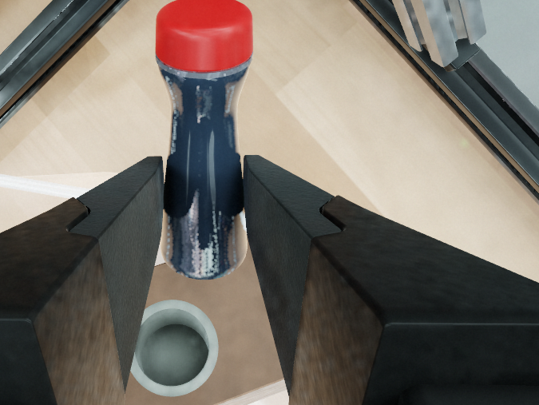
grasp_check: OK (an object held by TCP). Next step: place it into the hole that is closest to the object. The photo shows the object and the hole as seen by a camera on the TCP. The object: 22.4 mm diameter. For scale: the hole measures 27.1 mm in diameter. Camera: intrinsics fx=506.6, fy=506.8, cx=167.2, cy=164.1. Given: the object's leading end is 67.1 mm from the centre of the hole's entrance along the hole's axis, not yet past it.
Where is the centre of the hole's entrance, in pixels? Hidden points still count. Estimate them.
[171, 345]
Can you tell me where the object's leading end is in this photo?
[203, 247]
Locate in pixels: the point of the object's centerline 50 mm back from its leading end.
[203, 74]
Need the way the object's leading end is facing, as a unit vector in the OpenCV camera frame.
[0.04, 0.79, 0.61]
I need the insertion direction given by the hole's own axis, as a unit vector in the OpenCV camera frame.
[0.08, 0.53, 0.85]
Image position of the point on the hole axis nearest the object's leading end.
[152, 285]
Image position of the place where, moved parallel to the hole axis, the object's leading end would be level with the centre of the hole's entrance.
[206, 318]
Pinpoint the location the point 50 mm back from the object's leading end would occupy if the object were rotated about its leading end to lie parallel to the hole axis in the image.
[198, 136]
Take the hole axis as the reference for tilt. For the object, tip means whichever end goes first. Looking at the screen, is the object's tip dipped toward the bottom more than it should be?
Yes
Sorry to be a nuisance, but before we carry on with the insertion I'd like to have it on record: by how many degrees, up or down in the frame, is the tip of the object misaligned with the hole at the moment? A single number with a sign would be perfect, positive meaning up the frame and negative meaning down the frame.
-20.2°
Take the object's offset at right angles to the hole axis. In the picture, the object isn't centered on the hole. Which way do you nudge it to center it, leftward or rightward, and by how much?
Leftward, 13.0 mm
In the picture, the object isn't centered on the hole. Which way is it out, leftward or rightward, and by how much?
Rightward, 13.0 mm
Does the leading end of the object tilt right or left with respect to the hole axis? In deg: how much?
left, 1.7°
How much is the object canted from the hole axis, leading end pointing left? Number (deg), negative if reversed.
1.7
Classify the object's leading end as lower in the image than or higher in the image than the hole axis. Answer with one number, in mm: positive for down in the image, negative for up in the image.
-9.7
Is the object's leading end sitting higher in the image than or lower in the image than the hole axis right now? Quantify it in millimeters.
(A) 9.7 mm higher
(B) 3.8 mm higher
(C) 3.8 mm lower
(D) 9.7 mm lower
A
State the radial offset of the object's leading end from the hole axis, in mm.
16.3 mm
